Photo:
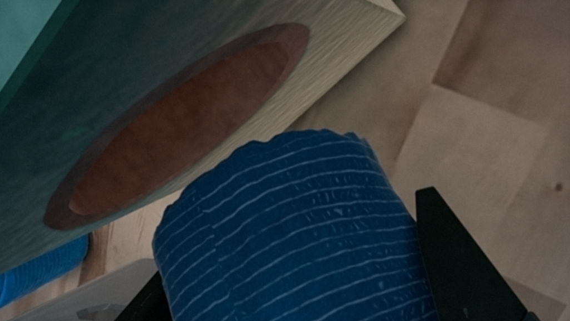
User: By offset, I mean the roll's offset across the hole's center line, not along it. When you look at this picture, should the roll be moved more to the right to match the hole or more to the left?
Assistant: left
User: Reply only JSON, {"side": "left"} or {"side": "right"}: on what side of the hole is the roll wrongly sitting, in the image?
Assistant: {"side": "right"}
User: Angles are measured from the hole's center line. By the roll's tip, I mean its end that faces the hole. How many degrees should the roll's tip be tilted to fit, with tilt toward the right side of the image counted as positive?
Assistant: -16.0°
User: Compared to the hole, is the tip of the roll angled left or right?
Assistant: Right.
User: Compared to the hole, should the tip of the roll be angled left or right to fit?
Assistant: Left.
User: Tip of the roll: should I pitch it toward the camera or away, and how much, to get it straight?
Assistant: Toward, 17.3°
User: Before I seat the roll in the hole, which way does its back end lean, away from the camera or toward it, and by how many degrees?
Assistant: Toward the camera, by 17.3 degrees.
